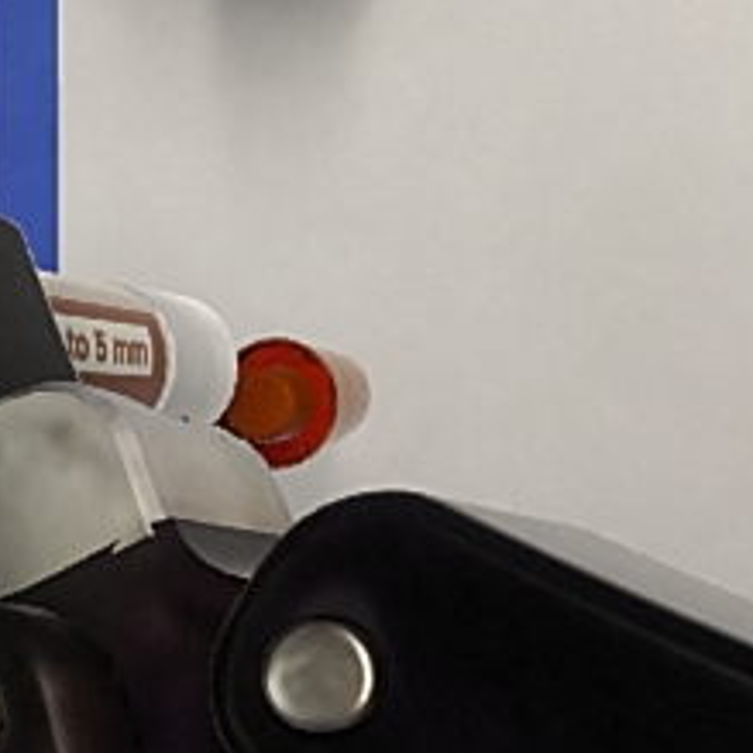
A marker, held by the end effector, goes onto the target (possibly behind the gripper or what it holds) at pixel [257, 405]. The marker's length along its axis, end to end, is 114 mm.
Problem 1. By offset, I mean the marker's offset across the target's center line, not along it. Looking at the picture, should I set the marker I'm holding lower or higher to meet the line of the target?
lower

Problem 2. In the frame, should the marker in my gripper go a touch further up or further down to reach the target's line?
down

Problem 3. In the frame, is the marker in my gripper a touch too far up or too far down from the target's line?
up

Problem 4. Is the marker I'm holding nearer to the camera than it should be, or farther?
It's farther than it should be.

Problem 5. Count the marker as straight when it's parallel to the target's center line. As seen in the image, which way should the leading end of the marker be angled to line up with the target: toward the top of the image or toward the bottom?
top
